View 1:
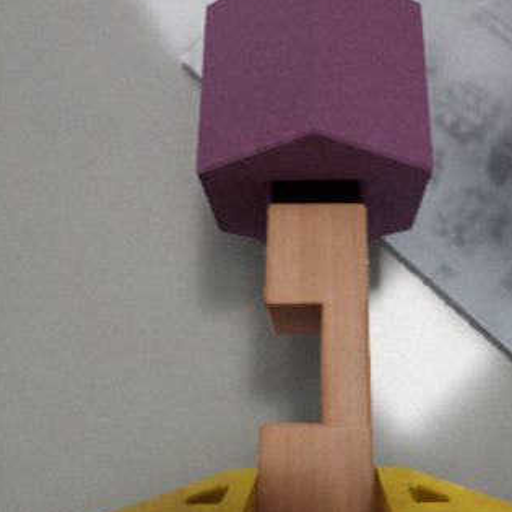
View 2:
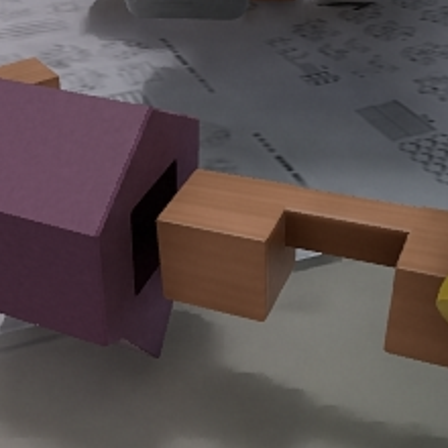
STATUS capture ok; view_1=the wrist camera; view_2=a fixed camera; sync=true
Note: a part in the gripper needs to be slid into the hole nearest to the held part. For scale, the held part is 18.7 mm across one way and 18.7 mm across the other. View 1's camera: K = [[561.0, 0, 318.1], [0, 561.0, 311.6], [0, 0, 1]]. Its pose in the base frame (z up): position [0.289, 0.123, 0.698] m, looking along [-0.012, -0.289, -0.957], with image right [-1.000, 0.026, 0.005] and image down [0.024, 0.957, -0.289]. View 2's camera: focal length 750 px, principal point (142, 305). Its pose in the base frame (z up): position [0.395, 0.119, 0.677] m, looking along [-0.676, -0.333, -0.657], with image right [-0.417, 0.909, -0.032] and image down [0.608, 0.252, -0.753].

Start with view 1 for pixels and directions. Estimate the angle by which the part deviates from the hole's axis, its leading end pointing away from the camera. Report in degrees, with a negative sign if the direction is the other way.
3
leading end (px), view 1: (317, 225)
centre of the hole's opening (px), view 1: (315, 204)
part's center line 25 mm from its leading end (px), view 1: (317, 343)
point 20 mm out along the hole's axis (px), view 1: (316, 297)
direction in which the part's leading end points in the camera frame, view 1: [0.00, -0.94, 0.35]
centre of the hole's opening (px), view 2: (155, 227)
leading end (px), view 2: (178, 233)
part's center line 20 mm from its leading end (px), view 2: (279, 253)
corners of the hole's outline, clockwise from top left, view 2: (176, 157), (177, 241), (135, 298), (130, 212)
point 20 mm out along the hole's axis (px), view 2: (254, 252)
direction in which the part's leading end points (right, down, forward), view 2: [-0.89, -0.22, 0.39]
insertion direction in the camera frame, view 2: [-0.90, -0.26, 0.34]
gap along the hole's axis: 5 mm
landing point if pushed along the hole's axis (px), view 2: (156, 227)
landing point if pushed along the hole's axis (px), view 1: (317, 205)
